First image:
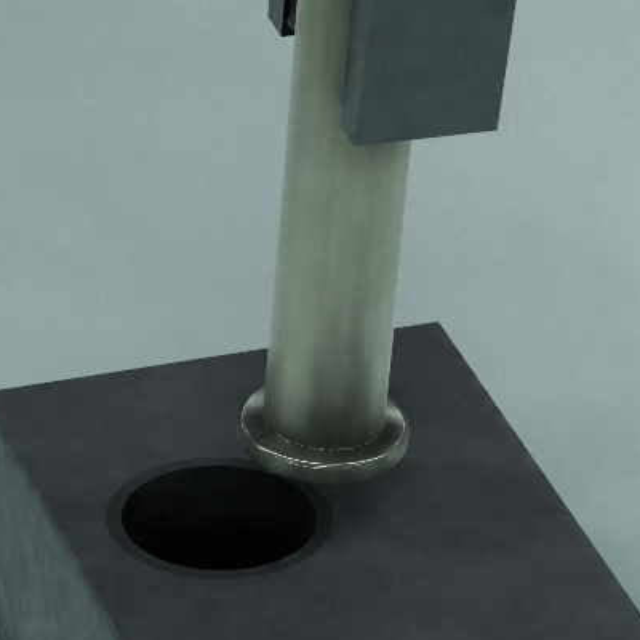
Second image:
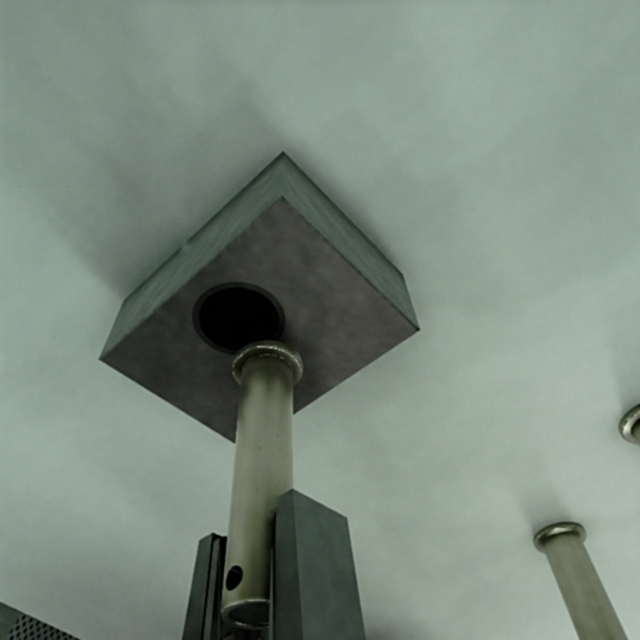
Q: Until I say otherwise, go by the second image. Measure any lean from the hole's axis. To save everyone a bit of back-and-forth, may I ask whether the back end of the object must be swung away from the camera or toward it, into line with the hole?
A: Toward
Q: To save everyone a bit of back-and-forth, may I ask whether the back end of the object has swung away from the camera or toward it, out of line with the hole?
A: Away
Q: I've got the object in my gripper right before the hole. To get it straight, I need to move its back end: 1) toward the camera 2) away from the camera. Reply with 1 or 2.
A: 1
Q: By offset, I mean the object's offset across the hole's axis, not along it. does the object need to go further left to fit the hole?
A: yes
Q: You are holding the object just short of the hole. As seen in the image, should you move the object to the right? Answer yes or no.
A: No
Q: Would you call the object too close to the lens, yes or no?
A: No
